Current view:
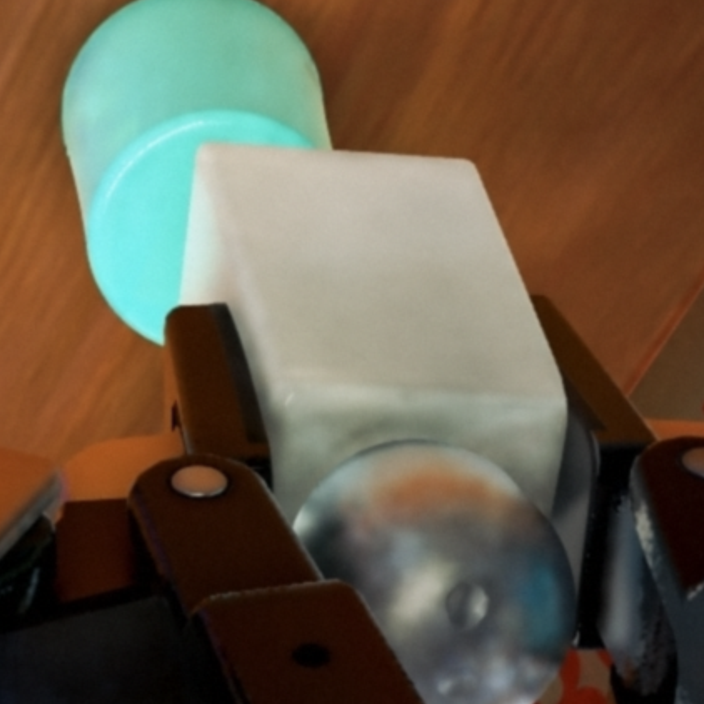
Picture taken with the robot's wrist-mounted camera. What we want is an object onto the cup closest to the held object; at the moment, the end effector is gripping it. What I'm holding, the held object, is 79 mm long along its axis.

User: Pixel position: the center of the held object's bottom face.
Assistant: [317, 274]
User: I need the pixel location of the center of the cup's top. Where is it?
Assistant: [219, 240]
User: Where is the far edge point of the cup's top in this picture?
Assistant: [254, 353]
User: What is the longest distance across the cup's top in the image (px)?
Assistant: 260
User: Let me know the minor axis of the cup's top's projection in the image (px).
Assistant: 241
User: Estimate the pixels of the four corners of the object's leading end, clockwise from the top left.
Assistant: [196, 137], [476, 156], [428, 400], [168, 383]
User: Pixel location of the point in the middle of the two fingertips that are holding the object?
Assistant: [352, 376]
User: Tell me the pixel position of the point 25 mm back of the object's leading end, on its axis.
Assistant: [349, 367]
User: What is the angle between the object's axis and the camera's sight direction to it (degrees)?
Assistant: 27
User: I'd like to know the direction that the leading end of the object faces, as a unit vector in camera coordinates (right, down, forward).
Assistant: [0.00, -0.41, 0.91]
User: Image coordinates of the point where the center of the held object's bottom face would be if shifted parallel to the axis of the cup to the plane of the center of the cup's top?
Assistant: [292, 209]
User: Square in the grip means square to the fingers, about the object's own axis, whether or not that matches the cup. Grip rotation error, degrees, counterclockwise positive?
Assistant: -6°
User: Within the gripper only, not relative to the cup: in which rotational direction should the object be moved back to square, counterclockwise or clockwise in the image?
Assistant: Counterclockwise
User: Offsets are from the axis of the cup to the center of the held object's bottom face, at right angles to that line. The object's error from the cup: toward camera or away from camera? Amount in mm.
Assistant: Toward camera, 1 mm.
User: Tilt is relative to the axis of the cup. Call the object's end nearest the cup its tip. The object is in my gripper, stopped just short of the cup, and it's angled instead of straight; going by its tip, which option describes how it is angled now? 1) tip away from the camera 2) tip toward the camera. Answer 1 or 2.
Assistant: 2
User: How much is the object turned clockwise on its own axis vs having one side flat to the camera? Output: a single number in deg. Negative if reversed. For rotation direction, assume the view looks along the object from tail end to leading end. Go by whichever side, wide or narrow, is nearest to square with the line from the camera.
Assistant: +25
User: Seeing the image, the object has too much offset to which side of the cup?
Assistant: The right
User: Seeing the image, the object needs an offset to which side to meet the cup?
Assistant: The left
